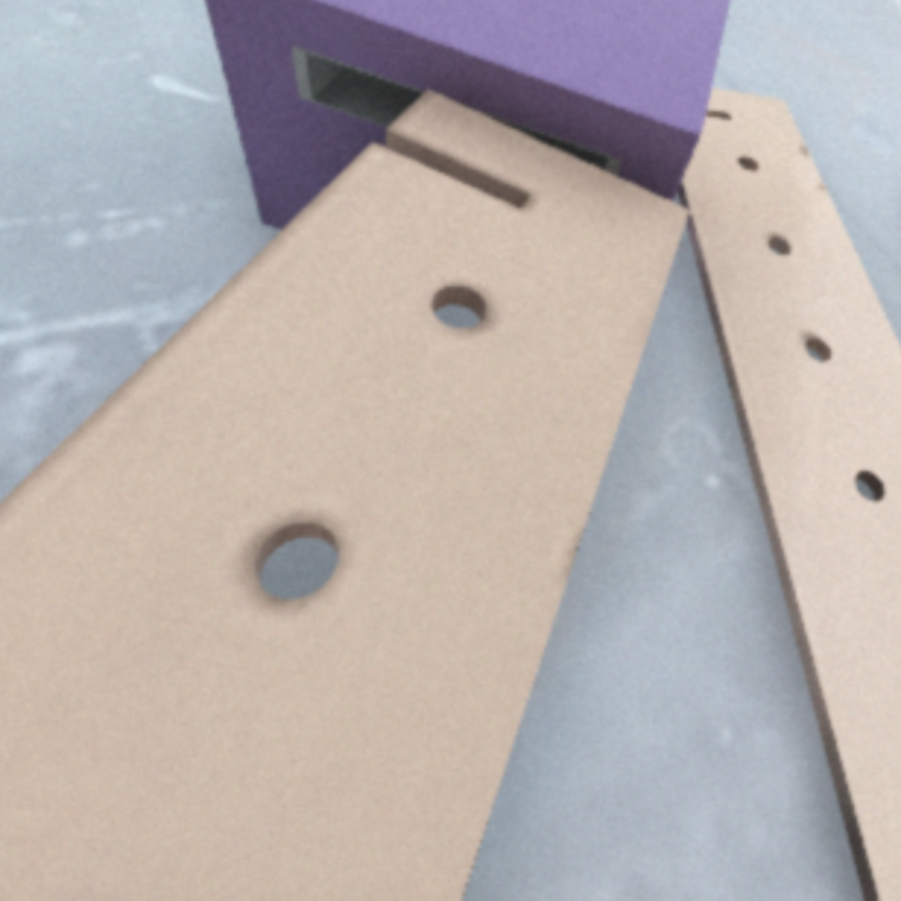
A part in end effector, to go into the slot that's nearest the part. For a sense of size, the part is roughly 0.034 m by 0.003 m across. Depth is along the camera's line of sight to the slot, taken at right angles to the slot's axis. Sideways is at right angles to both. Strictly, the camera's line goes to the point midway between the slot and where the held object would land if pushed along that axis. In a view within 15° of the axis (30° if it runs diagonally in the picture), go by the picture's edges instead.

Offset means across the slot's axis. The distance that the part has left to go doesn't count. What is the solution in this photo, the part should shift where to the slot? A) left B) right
A
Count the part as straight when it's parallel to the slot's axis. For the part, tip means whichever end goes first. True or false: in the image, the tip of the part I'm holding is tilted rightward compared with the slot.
True
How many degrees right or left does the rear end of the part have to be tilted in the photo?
4.4° right.
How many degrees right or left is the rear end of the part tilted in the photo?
4.4° left.
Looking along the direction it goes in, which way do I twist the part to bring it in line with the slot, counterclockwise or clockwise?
Twist it 3.9° counterclockwise.
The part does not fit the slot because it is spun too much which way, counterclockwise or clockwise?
clockwise
